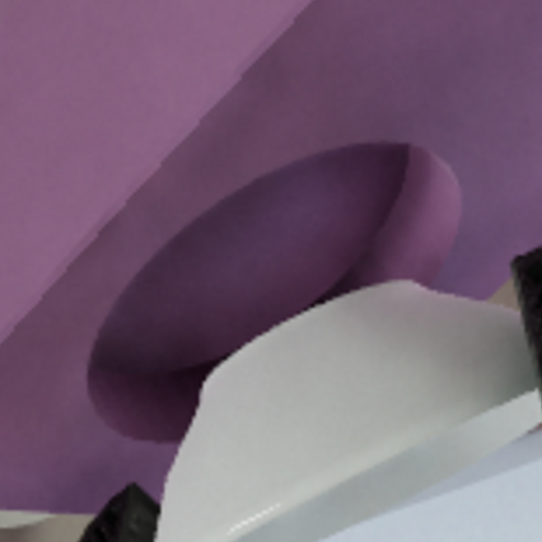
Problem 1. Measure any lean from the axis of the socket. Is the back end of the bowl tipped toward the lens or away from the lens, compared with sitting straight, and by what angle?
Away from the lens, 13°
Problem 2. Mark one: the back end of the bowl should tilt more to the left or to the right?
right
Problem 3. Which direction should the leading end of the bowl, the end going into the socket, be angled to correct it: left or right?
left
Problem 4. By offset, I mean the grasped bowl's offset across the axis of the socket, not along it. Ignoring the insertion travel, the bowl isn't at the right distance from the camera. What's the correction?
Bring it closer to the camera.
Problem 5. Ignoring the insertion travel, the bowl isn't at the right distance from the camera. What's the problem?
It's too far from the camera.
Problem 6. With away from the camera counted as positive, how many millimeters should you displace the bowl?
-3 mm
